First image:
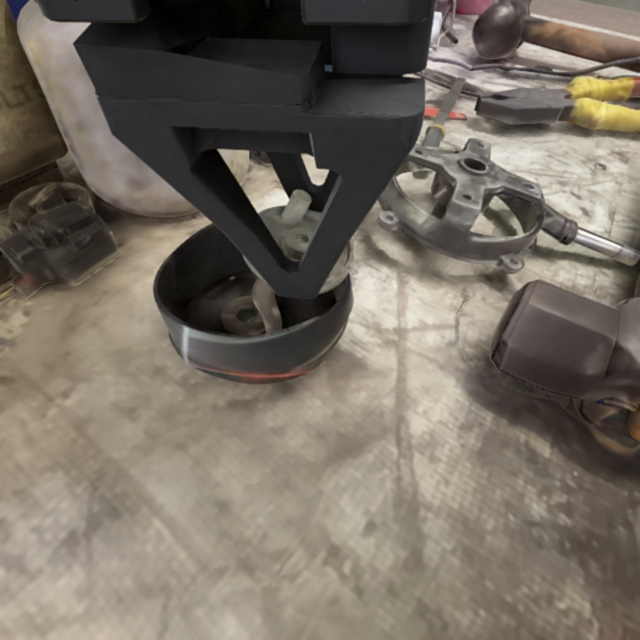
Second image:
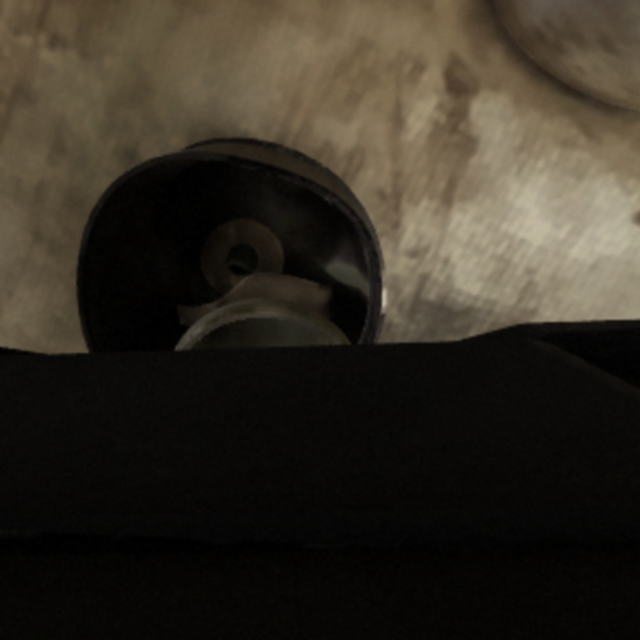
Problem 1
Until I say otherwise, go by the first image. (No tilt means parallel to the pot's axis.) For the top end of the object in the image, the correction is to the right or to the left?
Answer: left
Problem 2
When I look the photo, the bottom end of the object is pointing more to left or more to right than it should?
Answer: left
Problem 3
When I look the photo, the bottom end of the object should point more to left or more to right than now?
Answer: right
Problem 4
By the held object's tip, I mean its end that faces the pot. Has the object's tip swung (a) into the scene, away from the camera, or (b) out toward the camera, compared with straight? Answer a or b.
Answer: a
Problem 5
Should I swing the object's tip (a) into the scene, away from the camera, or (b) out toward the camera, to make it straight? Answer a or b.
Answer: b
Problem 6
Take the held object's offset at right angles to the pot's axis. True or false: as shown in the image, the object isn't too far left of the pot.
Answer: True
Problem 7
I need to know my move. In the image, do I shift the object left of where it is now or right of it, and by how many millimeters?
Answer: Left of it, 17.6 mm
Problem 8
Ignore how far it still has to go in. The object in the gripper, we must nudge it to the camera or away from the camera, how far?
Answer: To the camera, 4.6 mm.
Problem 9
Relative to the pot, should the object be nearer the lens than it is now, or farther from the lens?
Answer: Nearer
